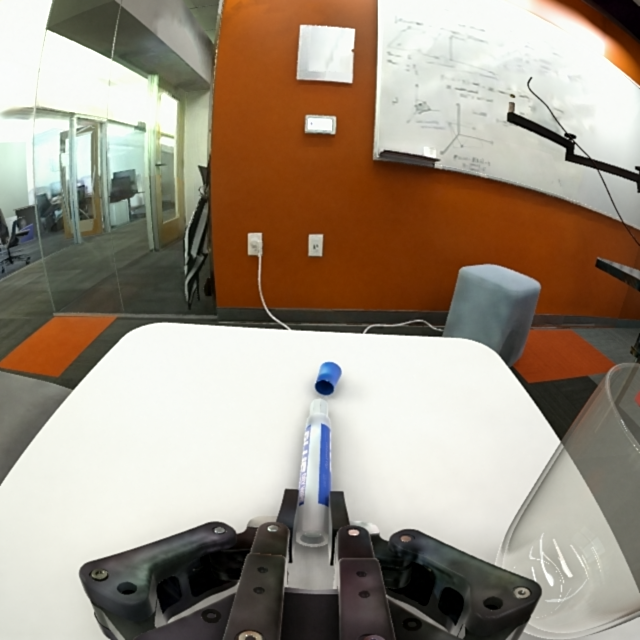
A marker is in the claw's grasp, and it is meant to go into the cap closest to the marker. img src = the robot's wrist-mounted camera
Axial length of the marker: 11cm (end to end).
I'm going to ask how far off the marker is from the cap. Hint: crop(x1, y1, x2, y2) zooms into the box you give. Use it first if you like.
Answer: crop(280, 370, 380, 470)
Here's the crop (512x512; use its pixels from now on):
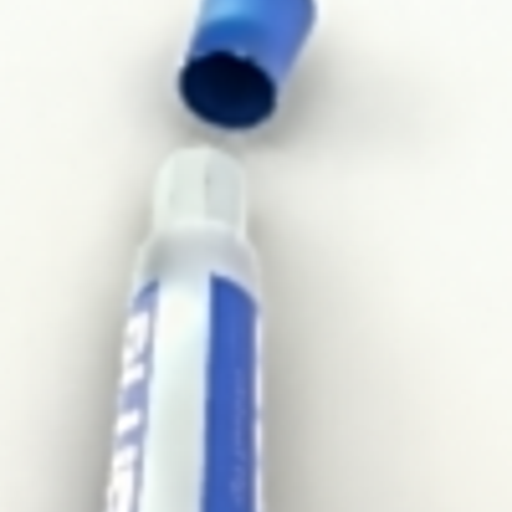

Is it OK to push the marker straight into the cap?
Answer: No. Tilt the marker's tail end 10° to the left and 7° further from the camera, pivoting on its leading end. Move the marker 1.2 mm to the left and 3.7 mm nearer to the camera. Then slide it straight in.

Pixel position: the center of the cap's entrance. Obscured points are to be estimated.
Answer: (227, 90)

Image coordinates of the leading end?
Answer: (201, 181)

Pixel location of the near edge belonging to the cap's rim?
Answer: (240, 55)

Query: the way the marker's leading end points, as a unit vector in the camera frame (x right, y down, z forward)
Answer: [0.03, -0.36, 0.93]

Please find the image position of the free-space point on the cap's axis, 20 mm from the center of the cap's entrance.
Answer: (195, 173)

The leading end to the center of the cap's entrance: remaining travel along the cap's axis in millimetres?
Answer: 17.1 mm

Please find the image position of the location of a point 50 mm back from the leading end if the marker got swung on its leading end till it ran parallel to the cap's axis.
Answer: (103, 436)

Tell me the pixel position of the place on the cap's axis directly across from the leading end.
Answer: (200, 160)

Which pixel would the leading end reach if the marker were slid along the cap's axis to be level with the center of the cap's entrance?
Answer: (228, 110)

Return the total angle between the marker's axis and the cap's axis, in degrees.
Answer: 13°
